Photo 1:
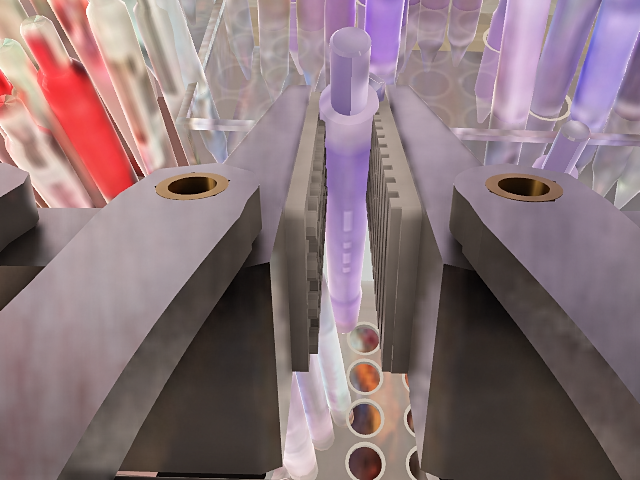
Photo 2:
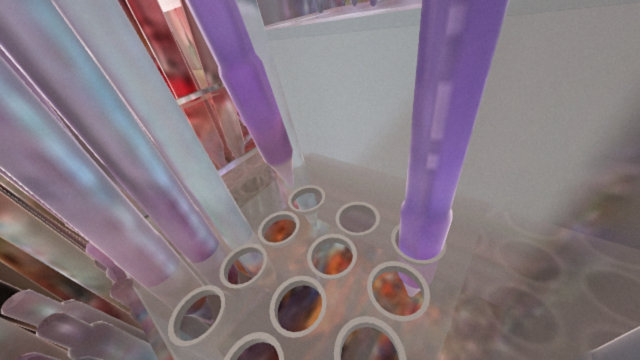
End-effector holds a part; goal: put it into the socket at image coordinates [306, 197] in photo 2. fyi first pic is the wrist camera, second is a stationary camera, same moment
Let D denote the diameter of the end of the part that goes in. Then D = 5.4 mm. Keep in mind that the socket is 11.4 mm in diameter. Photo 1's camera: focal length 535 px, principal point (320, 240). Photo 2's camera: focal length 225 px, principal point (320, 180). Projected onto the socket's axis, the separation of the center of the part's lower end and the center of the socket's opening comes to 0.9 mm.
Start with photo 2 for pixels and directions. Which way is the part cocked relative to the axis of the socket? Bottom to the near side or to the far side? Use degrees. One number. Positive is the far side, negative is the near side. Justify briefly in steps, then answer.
If it were straight, the part would be seen about 52° from end-on
It's seen about 48° from end-on
Its rear end leans 52 - 48 = 4° to the near side, so its bottom points to the far side
=> 4
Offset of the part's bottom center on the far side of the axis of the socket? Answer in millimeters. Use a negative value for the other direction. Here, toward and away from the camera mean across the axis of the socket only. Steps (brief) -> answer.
Photo 2: bottom at (292, 186), socket at (306, 197)
Photo 1: bottom at (343, 332), socket at (364, 338)
Let g be the gap along the axis, d the offset away from photo 2's camera, and s the offset to the right in photo 2
s ≈ -3.9 mm
In photo 2 it looks 5.6 mm out along the axis: 0.75 g + 0.66 d + 0.02 s = 5.6
In photo 1 it looks -8.4 mm across the axis (right is positive): -0.82 d + 0.57 s = -8.4
Solving: g = 0.9 mm, d = 7.5 mm
=> 7.5
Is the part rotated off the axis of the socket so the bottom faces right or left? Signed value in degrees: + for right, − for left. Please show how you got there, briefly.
Bottom at (292, 186)
50 mm back along its center line: (228, 40)
If it were straight, that would be at (243, 35)
The difference has a component of 15.1 px left
At about 4.2 px/mm, that's 15.1 / 4.2 = 3.6 mm
Its rear end leans asin(3.6 / 50) = 4° that way, so its bottom points right
=> 4
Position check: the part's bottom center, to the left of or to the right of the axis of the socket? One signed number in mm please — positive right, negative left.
-3.9
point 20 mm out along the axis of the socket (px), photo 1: (366, 317)
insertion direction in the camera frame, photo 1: [0.04, 0.53, 0.85]
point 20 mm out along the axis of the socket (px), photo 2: (293, 151)
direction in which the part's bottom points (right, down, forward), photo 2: [0.22, 0.70, 0.68]
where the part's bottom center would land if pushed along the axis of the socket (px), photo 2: (292, 188)
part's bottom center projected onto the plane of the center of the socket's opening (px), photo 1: (343, 333)
